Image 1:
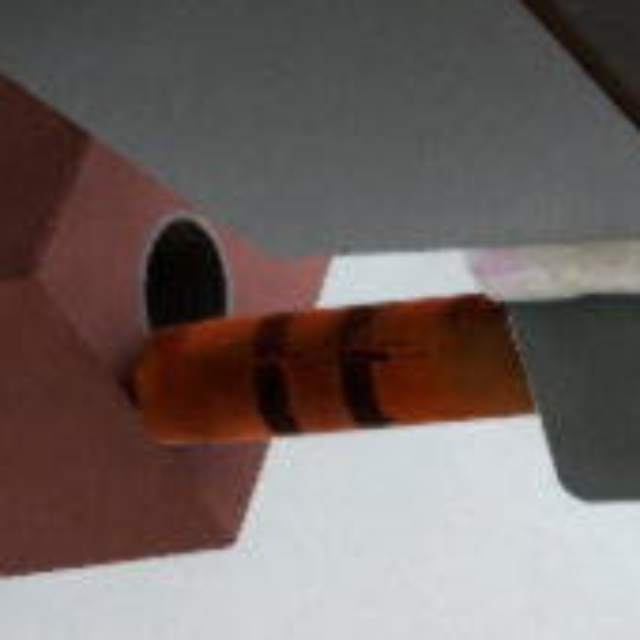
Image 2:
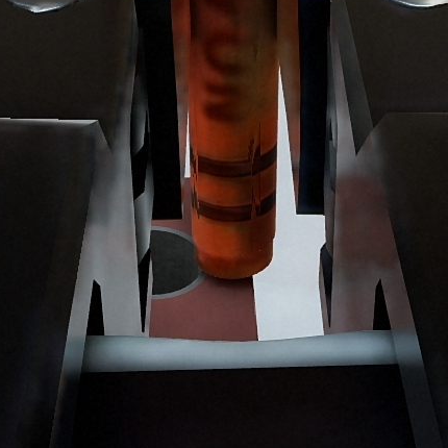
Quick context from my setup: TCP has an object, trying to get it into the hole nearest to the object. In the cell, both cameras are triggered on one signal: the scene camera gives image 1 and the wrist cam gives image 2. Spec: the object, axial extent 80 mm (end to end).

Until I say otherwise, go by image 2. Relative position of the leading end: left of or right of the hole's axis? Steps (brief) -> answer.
Leading end at (233, 259), hole at (152, 261)
Gap along the axis ≈ 1.0 mm
Pushed straight in, it lands at (233, 265)
Its miss has a component of 81.5 px right
Scale that way ≈ 8.17 px/mm
Offset = 81.5 / 8.17 = 10.0 mm
Final answer: right
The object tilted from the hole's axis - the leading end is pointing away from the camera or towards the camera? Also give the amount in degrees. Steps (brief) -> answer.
If it were straight, the object would be seen about 40° from end-on
It's seen about 48° from end-on
Its rear end leans 48 - 40 = 8° away from the camera, so its leading end points towards the camera
Final answer: 8 deg towards
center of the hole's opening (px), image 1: (186, 294)
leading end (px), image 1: (157, 386)
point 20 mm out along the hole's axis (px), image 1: (421, 254)
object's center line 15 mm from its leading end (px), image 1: (349, 367)
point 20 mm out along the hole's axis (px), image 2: (154, 144)
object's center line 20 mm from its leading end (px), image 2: (232, 127)
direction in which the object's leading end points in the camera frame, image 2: [-0.01, 0.81, 0.58]
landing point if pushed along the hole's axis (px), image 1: (145, 388)
